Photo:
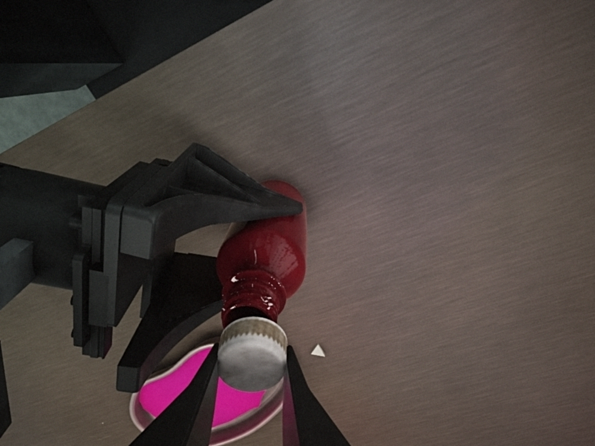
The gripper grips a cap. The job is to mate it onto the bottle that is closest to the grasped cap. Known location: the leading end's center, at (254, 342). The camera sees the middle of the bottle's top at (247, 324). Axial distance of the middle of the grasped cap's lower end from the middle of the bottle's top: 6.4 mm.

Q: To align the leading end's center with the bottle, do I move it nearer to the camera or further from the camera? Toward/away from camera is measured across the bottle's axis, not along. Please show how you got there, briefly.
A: Leading end at (254, 342), bottle at (247, 324)
Gap along the axis ≈ 6.4 mm
Pushed straight on, it lands at (256, 332)
Its miss has a component of 6.2 px further from the camera
Scale that way ≈ 1.63 px/mm
Offset = 6.2 / 1.63 = 3.8 mm
=> nearer
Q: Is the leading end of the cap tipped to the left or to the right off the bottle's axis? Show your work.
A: Leading end at (254, 342)
10 mm back along its center line: (252, 359)
If it were straight, that would be at (250, 359)
The difference has a component of 1.4 px to the right
At about 2.34 px/mm, that's 1.4 / 2.34 = 0.6 mm
Its back end leans asin(0.6 / 10) = 3° that way, so its leading end points to the left
=> left
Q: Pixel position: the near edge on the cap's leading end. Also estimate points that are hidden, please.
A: (259, 316)
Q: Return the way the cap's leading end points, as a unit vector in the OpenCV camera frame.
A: [-0.03, -0.42, 0.91]
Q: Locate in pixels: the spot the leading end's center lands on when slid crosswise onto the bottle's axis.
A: (245, 334)
